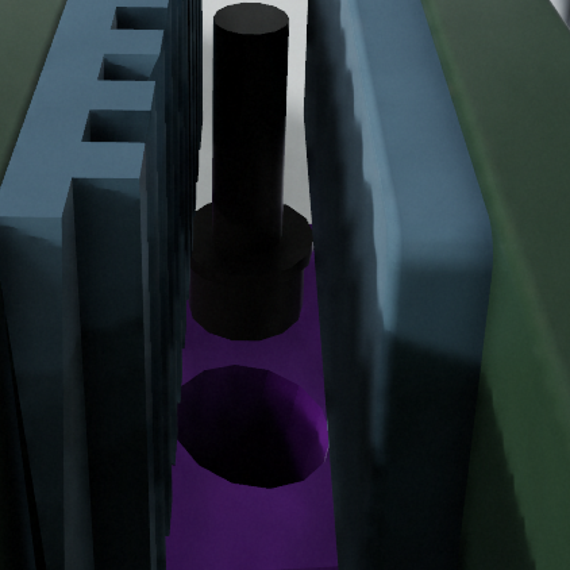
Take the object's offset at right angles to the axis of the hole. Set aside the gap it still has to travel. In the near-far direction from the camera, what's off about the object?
It's too near the camera.
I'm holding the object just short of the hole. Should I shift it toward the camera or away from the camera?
I should shift it away from the camera.
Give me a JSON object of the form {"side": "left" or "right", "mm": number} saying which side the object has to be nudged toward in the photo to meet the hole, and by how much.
{"side": "right", "mm": 2.7}
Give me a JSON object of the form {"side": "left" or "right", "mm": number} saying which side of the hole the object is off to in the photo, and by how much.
{"side": "left", "mm": 2.7}
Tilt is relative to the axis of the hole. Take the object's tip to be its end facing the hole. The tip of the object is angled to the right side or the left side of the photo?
It is angled to the right side.
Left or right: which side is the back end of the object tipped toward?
Left
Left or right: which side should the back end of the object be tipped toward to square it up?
Right
